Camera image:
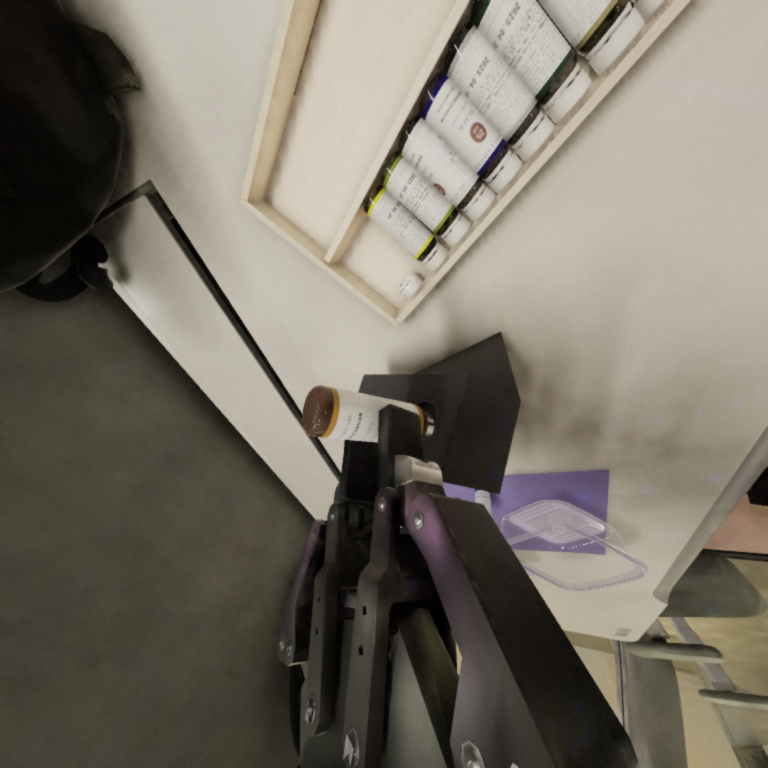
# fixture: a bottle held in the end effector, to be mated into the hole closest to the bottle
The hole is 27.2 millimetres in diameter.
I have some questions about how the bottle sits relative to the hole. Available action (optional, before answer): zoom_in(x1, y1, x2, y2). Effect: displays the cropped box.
zoom_in(270, 380, 490, 600)
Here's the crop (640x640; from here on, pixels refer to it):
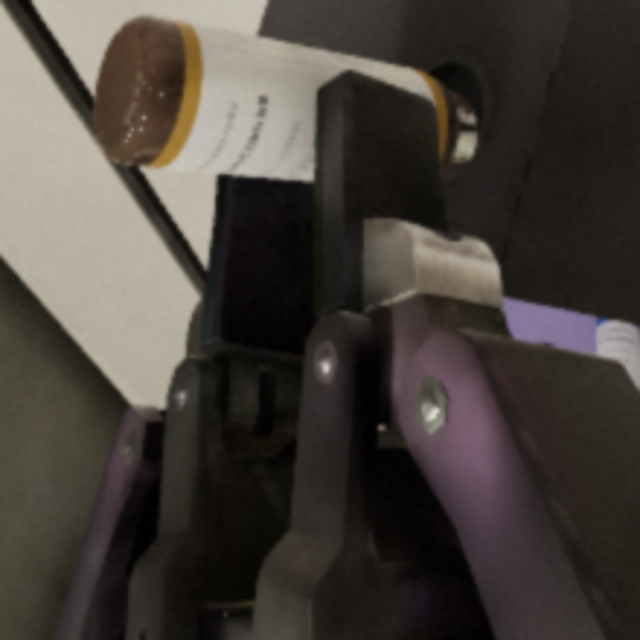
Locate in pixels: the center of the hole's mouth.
[441, 116]
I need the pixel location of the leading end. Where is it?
[444, 133]
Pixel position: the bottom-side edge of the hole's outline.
[423, 171]
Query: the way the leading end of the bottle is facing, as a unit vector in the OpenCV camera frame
[0.79, 0.20, 0.58]
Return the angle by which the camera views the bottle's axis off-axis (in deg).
44.8°
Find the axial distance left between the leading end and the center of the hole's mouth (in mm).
11.9 mm
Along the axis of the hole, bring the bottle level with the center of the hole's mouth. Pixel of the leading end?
[484, 147]
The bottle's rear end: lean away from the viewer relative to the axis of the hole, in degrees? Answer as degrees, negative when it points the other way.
-5.2
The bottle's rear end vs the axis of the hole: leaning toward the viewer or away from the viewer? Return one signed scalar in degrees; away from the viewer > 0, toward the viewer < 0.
-5.2
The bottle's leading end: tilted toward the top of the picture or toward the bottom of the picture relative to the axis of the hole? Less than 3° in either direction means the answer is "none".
Up
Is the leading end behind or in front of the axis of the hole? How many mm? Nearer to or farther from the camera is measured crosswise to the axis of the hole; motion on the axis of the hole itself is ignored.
In front, 17.0 mm
